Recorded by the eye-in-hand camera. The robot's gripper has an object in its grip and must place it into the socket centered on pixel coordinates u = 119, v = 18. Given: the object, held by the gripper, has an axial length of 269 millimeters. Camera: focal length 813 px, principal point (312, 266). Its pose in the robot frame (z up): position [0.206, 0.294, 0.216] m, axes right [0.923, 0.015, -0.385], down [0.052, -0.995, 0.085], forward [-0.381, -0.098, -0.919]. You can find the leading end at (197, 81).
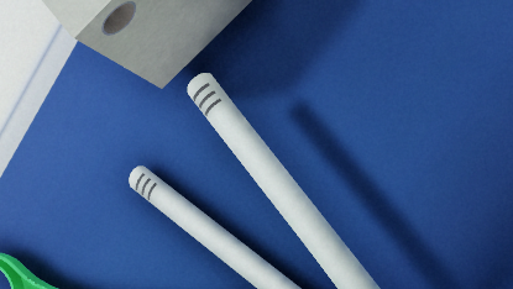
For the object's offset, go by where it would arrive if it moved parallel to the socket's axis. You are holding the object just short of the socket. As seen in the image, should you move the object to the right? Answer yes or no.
No
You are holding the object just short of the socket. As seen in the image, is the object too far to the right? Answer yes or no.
Yes
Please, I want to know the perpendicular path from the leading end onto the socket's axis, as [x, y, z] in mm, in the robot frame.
[1.4, 1.3, 20.2]
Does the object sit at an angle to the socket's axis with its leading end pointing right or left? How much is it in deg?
right, 1°
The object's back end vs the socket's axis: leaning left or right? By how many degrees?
left, 1°
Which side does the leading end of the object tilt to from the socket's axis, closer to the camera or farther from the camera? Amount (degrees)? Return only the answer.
farther, 1°
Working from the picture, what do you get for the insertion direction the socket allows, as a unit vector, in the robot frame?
[-0.69, 0.72, 0.00]
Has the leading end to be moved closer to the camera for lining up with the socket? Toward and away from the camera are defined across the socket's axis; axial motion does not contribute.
yes
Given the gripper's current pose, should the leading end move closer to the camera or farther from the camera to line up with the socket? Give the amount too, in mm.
closer, 19.8 mm
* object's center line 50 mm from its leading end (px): (317, 225)
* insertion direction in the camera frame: [-0.63, -0.75, 0.19]
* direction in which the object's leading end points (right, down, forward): [-0.62, -0.76, 0.21]
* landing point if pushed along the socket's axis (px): (161, 39)
